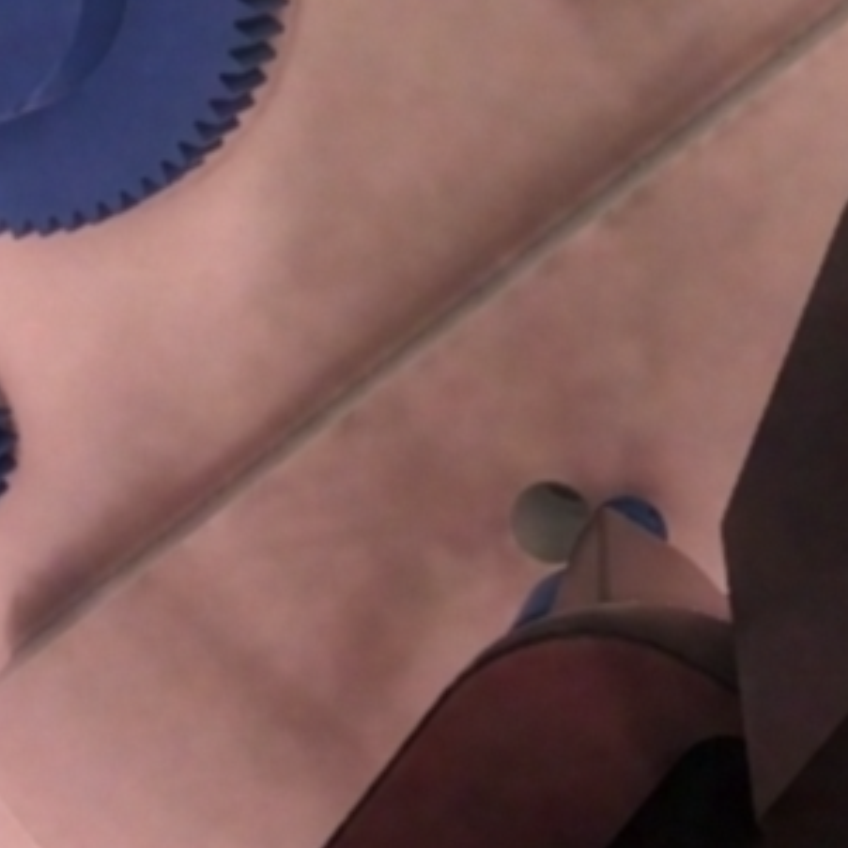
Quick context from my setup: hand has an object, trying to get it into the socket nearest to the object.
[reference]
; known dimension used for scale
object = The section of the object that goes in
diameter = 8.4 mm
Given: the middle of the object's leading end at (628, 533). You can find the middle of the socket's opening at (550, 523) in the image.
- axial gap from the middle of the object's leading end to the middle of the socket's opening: 1.7 mm
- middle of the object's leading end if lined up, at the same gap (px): (547, 531)
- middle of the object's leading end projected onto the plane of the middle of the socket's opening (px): (630, 525)
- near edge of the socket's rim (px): (563, 485)
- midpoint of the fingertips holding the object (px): (590, 620)
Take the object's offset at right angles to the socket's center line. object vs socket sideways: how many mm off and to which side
8.0 mm, right
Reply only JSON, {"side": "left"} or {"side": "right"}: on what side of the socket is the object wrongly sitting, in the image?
{"side": "right"}
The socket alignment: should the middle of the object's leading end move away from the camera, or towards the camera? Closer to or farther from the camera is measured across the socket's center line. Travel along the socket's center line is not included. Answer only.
away
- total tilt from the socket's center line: 4 deg
